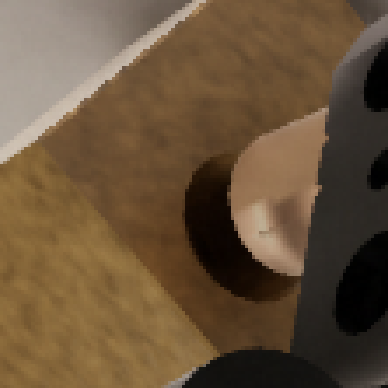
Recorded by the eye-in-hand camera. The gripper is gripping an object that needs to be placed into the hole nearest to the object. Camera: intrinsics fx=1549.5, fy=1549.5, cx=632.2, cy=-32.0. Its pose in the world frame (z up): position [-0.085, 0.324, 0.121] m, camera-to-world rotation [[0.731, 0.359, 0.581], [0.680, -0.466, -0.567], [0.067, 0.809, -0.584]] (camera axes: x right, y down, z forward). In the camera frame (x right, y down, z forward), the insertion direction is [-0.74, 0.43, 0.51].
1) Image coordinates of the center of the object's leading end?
(288,204)

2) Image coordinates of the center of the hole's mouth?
(251,225)

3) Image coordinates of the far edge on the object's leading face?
(339,176)

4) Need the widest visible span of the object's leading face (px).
147

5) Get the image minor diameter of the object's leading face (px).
118

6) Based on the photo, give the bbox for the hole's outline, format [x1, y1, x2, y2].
[184, 152, 313, 301]

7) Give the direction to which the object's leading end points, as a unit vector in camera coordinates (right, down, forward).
[-0.73, 0.32, 0.60]

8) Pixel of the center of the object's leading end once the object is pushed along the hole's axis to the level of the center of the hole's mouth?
(245,229)

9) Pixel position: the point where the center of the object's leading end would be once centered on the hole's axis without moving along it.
(294,201)

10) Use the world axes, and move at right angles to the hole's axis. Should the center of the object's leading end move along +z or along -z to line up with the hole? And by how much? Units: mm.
0.6 mm -z

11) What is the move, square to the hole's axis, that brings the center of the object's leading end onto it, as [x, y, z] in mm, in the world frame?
[0.7, -0.1, -0.6]

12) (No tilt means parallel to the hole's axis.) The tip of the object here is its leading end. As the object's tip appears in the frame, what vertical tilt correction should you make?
Tip tilted down

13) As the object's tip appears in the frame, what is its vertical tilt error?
Tip tilted up
